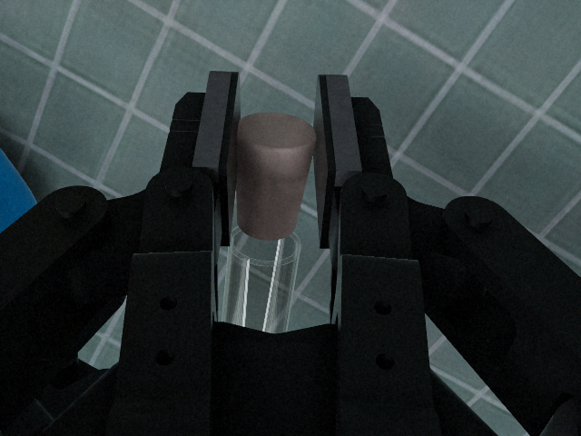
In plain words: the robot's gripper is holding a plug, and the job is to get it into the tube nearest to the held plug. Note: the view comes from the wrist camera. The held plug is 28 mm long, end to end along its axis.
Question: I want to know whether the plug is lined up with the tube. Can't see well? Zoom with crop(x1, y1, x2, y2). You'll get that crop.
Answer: crop(150, 50, 380, 280)
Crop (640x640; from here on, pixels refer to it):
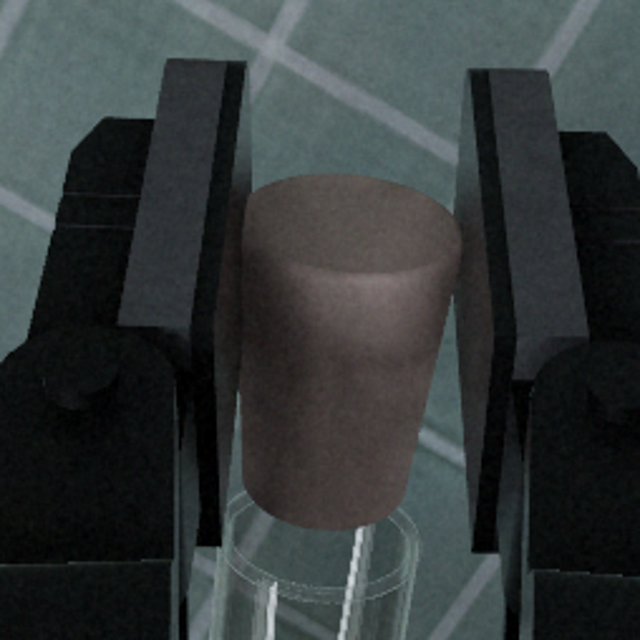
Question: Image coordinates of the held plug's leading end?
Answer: [323, 484]
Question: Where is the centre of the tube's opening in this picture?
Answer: [319, 532]
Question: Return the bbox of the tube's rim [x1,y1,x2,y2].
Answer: [230, 483, 408, 585]
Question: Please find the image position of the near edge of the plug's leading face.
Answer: [317, 534]
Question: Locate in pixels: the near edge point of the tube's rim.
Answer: [313, 584]
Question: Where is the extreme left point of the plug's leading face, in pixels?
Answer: [241, 475]
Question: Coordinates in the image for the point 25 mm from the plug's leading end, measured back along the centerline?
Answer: [348, 247]
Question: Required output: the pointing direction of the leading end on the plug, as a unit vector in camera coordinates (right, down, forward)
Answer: [-0.11, 0.82, 0.57]
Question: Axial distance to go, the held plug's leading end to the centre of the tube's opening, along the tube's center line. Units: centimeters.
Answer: 0.43 cm
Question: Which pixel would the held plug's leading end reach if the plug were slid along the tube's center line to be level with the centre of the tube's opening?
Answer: [318, 522]
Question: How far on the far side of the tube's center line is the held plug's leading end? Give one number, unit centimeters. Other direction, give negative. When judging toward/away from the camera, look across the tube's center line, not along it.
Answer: +0.17
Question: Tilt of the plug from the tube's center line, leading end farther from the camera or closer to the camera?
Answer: farther
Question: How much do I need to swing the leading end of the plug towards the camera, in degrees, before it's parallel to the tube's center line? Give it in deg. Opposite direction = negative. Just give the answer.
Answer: +3
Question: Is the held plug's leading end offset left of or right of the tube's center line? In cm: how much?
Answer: left, 0.02 cm
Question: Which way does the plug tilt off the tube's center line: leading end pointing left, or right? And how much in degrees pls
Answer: right, 1°
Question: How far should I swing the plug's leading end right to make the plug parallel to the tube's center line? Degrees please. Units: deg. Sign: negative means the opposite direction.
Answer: -1
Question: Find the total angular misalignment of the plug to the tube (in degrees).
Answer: 3°
